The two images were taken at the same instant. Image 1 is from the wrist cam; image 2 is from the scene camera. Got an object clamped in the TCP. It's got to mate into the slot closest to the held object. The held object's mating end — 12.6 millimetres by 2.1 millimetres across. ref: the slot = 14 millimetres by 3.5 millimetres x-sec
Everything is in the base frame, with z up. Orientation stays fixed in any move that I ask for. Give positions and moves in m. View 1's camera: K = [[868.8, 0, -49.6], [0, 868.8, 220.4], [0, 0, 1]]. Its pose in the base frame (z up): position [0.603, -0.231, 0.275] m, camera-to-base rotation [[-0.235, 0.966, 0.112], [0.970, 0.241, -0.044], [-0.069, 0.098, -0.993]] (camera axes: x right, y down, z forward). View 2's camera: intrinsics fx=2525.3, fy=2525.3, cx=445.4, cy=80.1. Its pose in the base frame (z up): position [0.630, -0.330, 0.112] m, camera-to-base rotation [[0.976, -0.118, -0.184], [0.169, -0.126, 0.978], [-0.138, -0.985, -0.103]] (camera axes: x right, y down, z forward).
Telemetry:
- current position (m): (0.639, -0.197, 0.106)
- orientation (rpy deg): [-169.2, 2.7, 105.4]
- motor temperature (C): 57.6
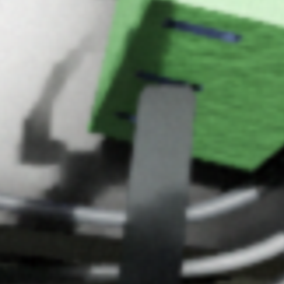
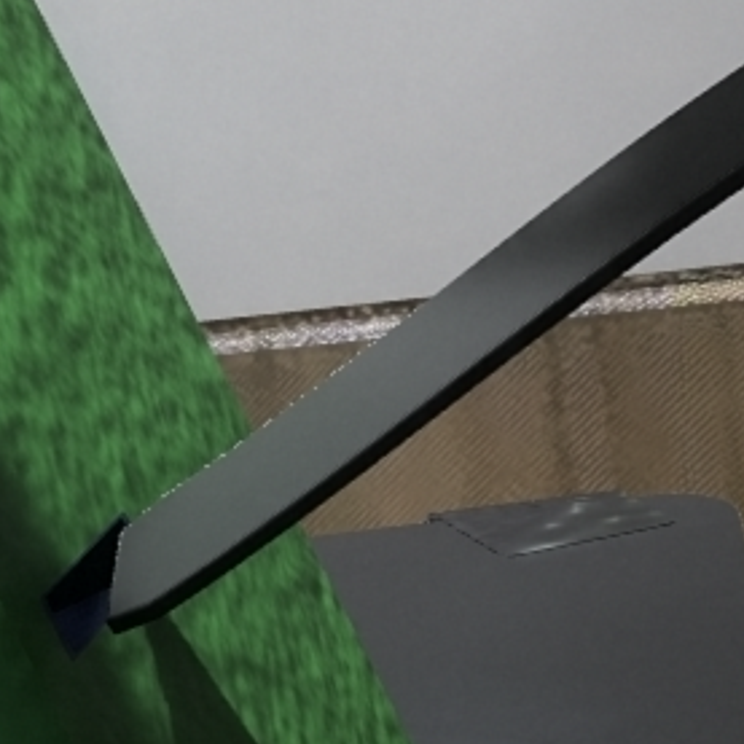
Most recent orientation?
[-169.2, 2.7, 105.4]
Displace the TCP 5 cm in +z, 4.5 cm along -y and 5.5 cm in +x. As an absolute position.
(0.694, -0.242, 0.156)
